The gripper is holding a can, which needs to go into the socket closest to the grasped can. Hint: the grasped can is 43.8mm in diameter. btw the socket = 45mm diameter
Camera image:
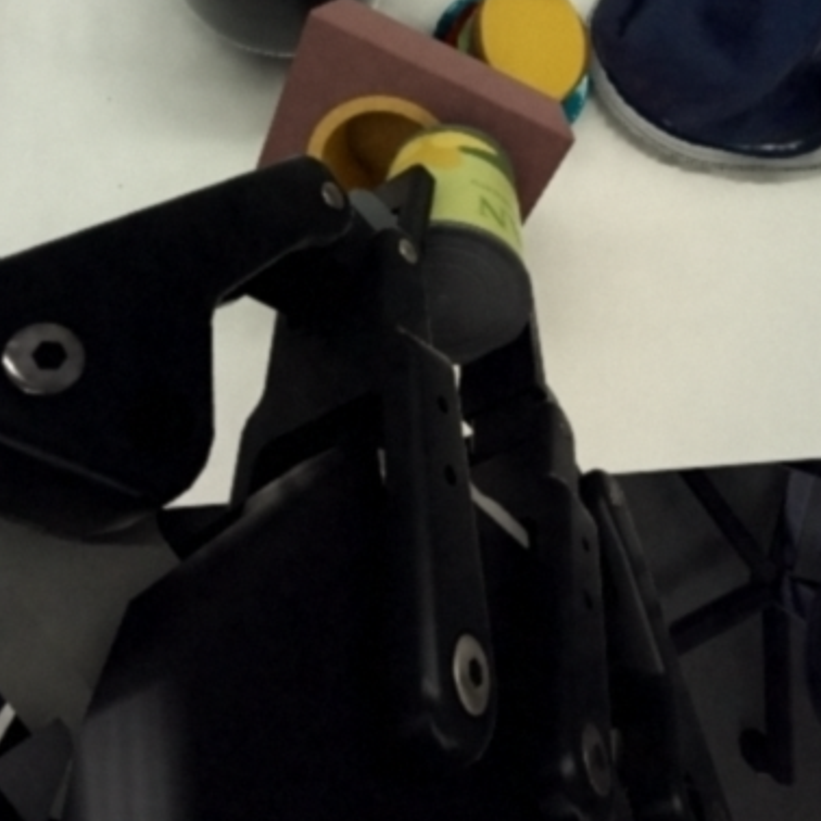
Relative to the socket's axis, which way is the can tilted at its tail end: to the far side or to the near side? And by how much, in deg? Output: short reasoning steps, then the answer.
Leading end at (451, 183)
50 mm back along its center line: (444, 273)
If it were straight, that would be at (438, 265)
The difference has a component of 6.4 px to the far side
At about 3.25 px/mm, that's 6.4 / 3.25 = 2.0 mm
Its tail end leans asin(2.0 / 50) = 2° that way, so its leading end points to the near side
=> Far side, 2°
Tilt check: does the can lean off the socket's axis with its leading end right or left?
Left
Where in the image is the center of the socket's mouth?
(384, 172)
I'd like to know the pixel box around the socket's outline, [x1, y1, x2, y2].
[320, 110, 447, 227]
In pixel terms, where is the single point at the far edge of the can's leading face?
(433, 234)
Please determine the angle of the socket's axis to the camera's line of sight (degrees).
26°
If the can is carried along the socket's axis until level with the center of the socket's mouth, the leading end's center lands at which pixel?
(452, 177)
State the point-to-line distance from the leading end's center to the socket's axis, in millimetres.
24.0 mm
